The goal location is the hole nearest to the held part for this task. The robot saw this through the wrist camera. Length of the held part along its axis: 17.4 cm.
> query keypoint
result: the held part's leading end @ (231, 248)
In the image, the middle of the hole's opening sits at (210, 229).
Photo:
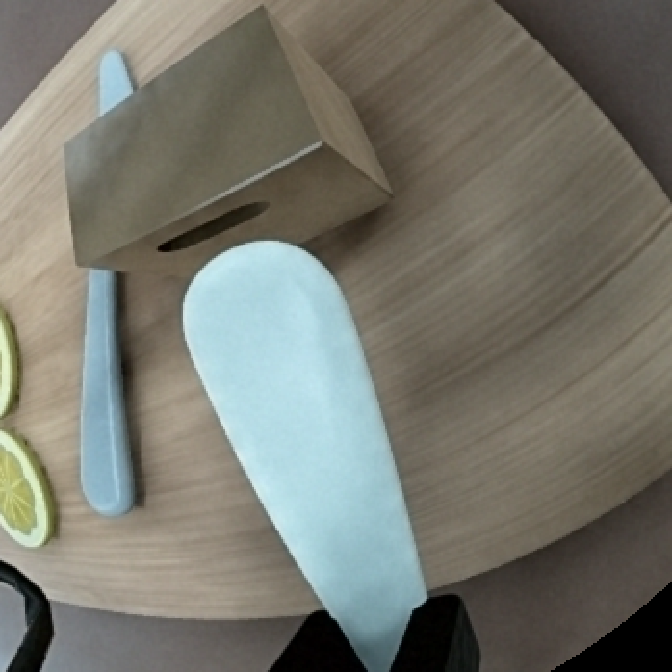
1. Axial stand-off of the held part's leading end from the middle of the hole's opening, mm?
9.1 mm

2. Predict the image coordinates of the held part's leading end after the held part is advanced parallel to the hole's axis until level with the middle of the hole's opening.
(215, 190)

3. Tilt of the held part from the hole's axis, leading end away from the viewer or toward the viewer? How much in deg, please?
5.9 degrees toward

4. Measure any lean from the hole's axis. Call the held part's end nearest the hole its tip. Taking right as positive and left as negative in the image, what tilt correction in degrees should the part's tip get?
4.2°

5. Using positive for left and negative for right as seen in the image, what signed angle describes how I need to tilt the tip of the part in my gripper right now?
-4.2°

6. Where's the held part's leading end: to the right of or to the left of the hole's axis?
Right

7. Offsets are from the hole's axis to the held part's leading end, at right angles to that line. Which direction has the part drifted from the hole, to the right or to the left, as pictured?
It has drifted to the right.

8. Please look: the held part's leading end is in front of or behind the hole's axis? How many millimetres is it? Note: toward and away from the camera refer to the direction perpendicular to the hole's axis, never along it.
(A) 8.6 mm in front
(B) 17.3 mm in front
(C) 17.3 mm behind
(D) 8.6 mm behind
B

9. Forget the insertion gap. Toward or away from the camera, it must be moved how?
Away from the camera
